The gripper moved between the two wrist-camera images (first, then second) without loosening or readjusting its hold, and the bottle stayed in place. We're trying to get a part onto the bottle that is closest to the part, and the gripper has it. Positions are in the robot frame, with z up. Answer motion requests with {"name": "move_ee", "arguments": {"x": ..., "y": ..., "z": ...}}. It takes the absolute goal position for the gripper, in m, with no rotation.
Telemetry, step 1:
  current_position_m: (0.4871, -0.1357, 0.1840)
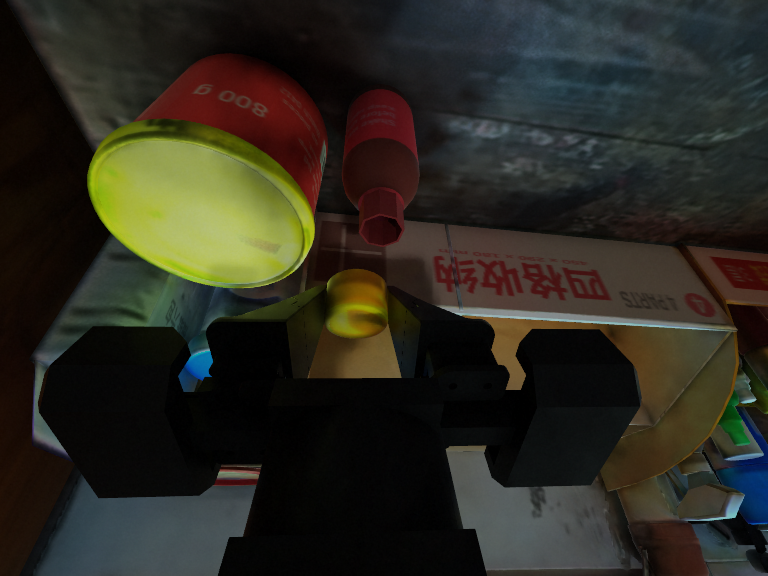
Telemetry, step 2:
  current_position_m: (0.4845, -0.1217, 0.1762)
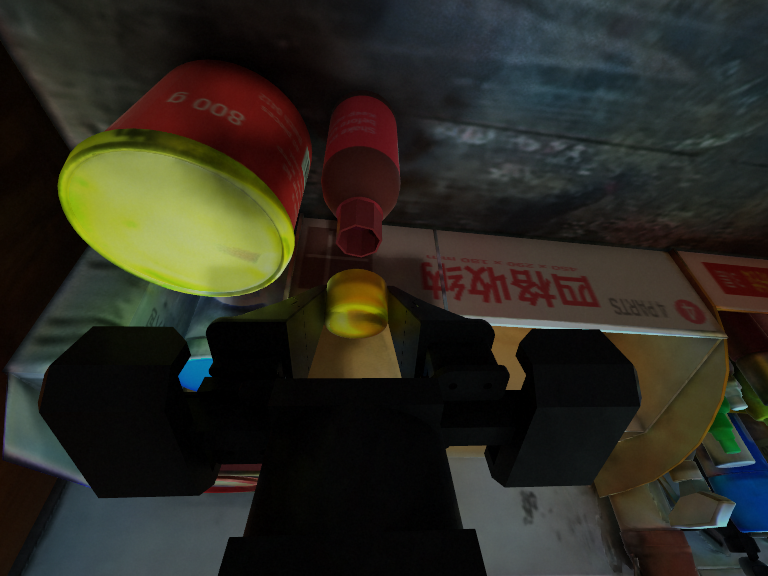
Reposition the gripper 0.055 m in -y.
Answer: {"name": "move_ee", "arguments": {"x": 0.4845, "y": -0.1767, "z": 0.1762}}

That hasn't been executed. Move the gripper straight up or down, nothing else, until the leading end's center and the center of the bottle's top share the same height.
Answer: {"name": "move_ee", "arguments": {"x": 0.4845, "y": -0.1217, "z": 0.1461}}

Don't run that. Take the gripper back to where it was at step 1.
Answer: {"name": "move_ee", "arguments": {"x": 0.4871, "y": -0.1357, "z": 0.1840}}
